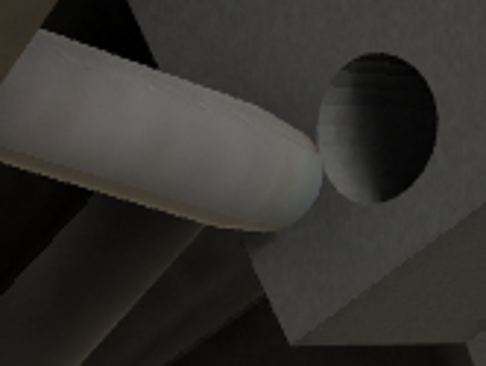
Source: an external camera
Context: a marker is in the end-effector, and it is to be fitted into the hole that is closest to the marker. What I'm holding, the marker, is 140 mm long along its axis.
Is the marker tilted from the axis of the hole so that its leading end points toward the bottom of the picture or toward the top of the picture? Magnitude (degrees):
down, 8 degrees

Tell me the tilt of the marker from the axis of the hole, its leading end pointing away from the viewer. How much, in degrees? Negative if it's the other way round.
+6

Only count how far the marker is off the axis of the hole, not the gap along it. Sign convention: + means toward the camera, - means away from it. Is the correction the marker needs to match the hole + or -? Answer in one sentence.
The correction is +.

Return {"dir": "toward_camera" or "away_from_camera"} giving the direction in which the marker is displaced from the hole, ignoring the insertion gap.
{"dir": "away_from_camera"}

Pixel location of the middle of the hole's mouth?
(376, 129)

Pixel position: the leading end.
(281, 181)

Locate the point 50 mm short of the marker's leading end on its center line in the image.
(52, 110)

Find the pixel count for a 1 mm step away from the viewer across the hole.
6.7

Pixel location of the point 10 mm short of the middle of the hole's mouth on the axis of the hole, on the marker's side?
(327, 127)

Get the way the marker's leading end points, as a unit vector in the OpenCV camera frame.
[0.45, 0.16, 0.88]

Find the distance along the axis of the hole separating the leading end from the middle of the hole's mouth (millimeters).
4 mm

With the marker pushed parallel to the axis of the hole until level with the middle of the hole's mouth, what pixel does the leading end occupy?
(300, 182)
